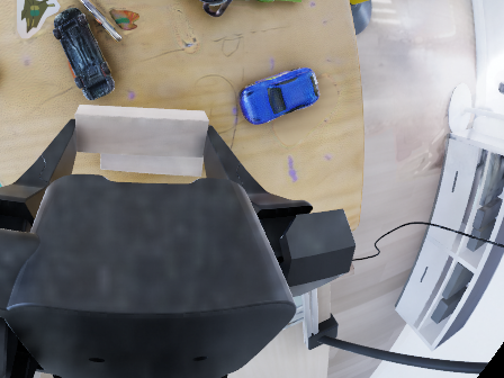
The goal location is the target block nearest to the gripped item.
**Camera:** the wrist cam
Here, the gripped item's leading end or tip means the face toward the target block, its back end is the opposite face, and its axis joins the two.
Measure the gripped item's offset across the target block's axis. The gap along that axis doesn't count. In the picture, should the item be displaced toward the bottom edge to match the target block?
Yes

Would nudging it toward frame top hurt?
Yes

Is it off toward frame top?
Yes

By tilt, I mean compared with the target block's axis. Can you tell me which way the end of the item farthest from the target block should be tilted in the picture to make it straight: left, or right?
Left

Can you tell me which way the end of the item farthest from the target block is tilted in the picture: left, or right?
Right

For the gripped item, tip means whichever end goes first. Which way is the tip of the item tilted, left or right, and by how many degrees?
Left, 4 degrees

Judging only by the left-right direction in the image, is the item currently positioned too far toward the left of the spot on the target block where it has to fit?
Yes

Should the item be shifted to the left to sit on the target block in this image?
No

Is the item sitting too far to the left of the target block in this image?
Yes

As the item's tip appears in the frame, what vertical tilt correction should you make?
Tip tilted down
